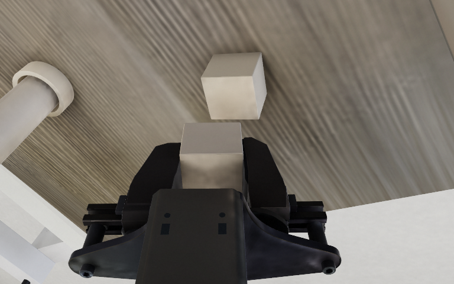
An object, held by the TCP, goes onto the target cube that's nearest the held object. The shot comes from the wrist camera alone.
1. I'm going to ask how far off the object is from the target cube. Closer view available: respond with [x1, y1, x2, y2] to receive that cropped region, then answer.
[140, 40, 320, 220]
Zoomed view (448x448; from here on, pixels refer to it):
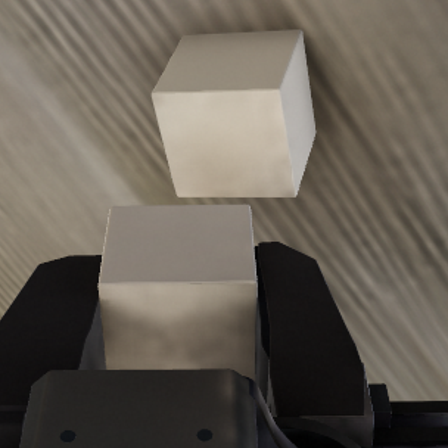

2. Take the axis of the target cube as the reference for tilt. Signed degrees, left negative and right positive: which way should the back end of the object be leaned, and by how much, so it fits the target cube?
-12°

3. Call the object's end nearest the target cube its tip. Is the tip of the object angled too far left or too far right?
Too far left

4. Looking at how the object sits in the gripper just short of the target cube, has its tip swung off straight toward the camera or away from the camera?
Its tip has swung 13° away from the camera.

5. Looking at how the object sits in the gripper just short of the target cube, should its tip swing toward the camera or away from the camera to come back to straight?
Its tip should swing 13° toward the camera.

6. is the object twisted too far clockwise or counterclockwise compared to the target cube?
clockwise

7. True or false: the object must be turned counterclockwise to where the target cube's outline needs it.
True

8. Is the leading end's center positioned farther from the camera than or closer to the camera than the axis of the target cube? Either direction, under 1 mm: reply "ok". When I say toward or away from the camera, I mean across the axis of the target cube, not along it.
farther

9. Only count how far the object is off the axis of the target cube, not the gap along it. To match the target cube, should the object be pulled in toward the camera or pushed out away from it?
Pulled in

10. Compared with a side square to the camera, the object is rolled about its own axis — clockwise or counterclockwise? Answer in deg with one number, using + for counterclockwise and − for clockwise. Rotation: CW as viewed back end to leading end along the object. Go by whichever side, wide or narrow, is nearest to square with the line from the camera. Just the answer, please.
2

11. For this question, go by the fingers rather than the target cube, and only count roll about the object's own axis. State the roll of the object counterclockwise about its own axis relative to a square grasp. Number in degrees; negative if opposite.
0

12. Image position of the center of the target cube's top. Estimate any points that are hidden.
[224, 147]

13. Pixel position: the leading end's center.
[182, 263]

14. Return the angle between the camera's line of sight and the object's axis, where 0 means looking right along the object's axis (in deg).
35°

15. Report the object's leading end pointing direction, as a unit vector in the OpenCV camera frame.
[-0.02, -0.56, 0.83]

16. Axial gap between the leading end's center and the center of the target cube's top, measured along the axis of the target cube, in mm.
30.9 mm

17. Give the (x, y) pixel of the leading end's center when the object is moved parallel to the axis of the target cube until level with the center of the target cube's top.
[218, 177]
